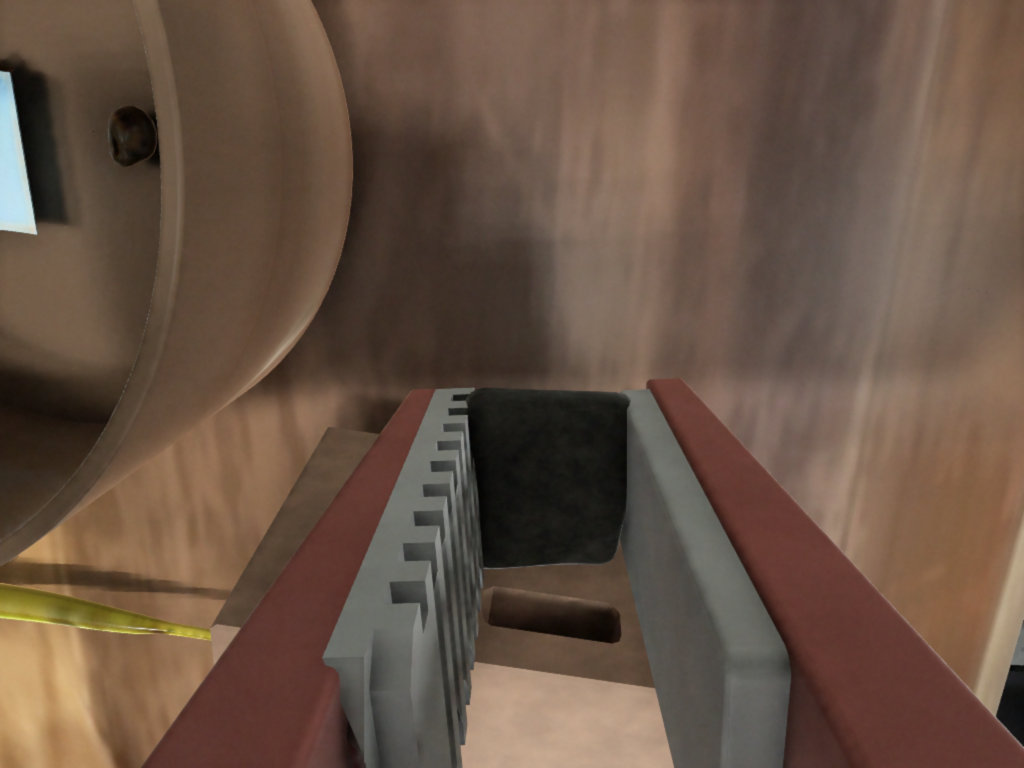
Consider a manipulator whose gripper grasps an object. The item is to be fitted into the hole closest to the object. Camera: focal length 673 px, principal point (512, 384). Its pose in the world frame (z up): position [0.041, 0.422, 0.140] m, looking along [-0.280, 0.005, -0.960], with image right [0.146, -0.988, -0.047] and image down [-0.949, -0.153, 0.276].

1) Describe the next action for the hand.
Tilt the object's rear end 6° right and 4° farther from the camera, pivoting on its leading end. Twist it 4° clockwise, as seen from its rear end. Move the object 2.1 mm right and 2.8 mm farther from the camera. Then push it straight in.
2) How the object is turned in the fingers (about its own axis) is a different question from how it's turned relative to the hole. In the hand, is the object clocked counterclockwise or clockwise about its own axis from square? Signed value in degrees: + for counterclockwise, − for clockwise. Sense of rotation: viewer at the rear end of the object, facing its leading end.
1
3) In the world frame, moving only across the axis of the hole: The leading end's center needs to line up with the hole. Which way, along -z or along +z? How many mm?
-z, 2.4 mm
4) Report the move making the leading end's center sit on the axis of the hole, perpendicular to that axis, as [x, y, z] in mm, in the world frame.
[0.5, -2.5, -2.4]
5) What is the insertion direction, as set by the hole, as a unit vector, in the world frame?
[-0.98, 0.00, -0.20]
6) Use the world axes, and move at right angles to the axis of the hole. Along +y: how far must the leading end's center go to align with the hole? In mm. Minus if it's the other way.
-2.5
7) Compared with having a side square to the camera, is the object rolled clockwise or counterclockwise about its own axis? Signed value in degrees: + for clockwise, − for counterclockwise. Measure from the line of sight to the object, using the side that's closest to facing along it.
-5
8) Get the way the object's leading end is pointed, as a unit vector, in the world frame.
[-0.96, -0.11, -0.25]
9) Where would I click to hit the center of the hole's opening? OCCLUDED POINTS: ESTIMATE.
(551, 613)
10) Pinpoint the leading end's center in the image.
(544, 558)
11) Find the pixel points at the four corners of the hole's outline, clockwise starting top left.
(483, 584), (618, 604), (622, 645), (478, 624)
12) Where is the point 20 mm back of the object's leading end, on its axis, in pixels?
(553, 408)
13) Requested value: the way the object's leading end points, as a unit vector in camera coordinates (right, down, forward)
[-0.02, 0.86, 0.51]
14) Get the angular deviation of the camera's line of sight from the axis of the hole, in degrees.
44°
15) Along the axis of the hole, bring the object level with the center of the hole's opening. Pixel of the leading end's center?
(530, 626)
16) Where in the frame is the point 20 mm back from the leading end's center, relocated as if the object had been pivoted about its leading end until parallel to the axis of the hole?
(575, 405)
